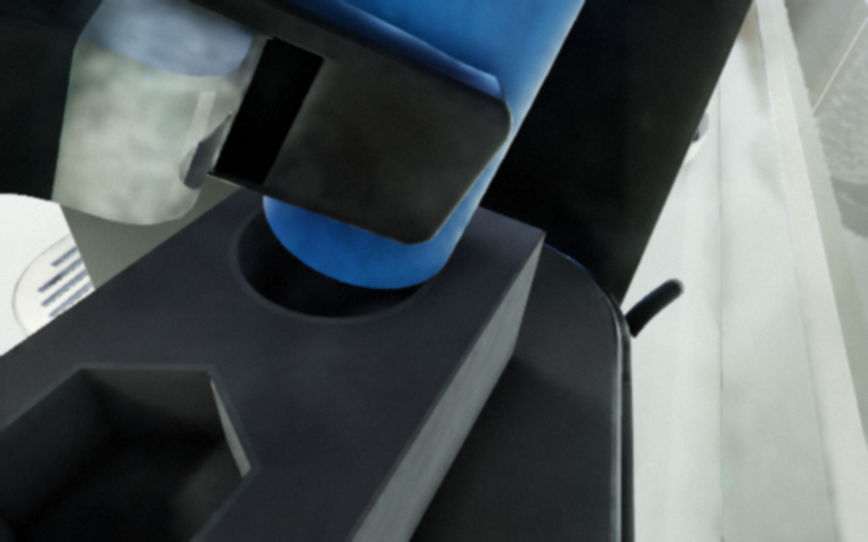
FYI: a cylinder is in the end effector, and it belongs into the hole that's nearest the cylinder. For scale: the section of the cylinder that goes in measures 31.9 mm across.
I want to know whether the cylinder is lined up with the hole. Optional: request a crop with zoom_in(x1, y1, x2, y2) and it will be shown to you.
zoom_in(70, 0, 610, 540)
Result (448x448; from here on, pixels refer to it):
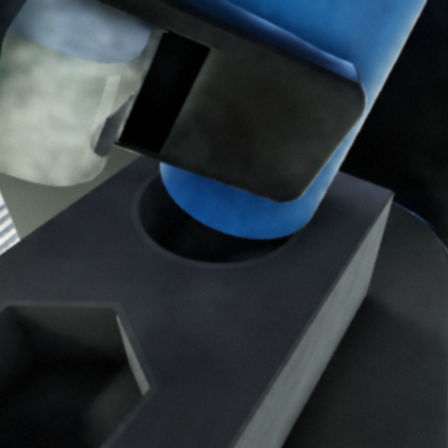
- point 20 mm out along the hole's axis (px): (219, 119)
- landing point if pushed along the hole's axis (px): (240, 206)
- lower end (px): (240, 181)
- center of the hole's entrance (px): (222, 204)
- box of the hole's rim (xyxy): [138, 157, 302, 262]
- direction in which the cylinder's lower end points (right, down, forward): [-0.33, 0.68, 0.65]
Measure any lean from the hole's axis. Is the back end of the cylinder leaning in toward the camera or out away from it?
toward
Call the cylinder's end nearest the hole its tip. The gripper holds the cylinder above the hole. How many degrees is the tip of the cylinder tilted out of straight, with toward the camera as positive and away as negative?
-3°
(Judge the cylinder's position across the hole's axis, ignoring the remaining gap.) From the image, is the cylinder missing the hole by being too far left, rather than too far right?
No
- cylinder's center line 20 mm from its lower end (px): (270, 95)
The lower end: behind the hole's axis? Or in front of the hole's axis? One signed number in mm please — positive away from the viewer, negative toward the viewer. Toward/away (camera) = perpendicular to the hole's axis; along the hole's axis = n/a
-1
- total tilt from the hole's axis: 15°
